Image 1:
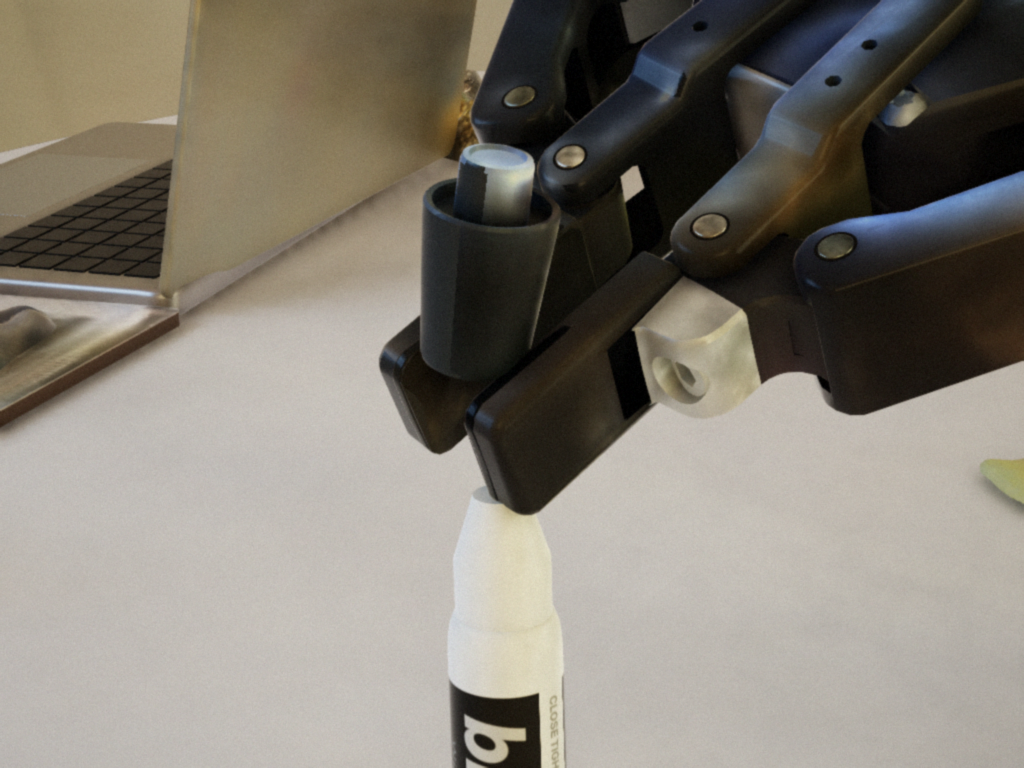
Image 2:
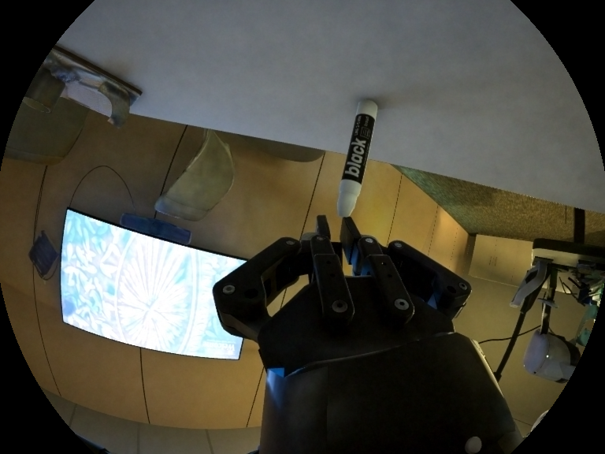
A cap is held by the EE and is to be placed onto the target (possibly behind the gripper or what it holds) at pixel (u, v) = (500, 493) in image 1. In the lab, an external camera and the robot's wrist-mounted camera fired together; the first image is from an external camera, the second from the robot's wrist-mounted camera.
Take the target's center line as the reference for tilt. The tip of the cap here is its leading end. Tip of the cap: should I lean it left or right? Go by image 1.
Right.
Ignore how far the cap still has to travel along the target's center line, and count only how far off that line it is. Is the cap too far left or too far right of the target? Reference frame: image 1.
left
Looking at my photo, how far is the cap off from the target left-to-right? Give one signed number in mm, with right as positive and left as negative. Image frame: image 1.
-3 mm
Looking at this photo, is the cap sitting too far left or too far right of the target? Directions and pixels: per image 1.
It's sitting too far left.
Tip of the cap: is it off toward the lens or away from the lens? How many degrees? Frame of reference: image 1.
Away from the lens, 9°
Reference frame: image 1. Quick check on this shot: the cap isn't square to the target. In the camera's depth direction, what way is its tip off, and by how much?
Away from the camera, 9°
